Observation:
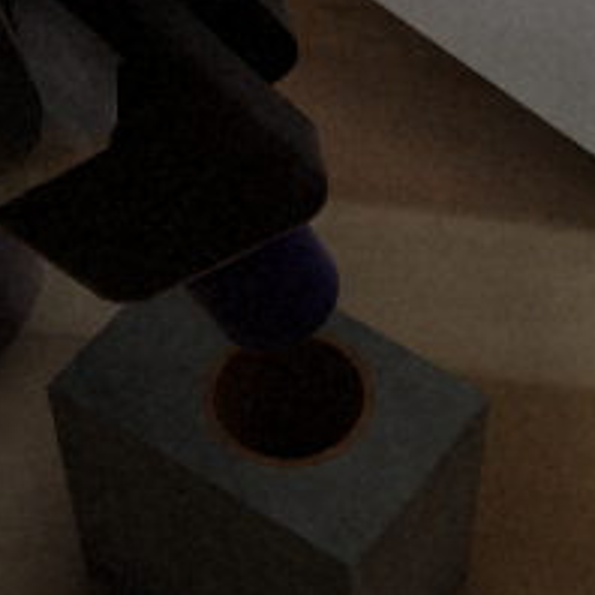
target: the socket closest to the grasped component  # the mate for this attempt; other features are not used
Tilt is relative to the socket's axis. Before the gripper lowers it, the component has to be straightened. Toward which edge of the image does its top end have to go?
Right
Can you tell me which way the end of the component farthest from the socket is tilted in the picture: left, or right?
Left
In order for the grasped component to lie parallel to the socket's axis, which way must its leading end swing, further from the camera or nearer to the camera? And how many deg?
nearer, 3°
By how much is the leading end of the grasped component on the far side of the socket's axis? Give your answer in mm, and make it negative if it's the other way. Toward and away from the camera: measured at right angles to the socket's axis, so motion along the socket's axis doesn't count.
0.1
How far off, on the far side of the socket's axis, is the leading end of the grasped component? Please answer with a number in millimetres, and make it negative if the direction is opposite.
0.1
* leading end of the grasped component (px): (279, 298)
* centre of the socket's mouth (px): (289, 395)
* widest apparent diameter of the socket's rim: 151 px
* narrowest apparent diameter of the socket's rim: 123 px
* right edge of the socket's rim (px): (364, 393)
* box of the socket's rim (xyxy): [213, 334, 364, 458]
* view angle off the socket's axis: 34°
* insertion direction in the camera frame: [-0.09, 0.54, 0.84]
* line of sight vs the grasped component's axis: 40°
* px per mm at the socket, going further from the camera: 8.4
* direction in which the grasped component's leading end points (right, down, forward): [0.28, 0.45, 0.85]
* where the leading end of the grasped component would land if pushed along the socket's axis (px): (283, 394)
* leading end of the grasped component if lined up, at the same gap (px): (286, 299)
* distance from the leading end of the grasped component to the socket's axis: 0.6 mm
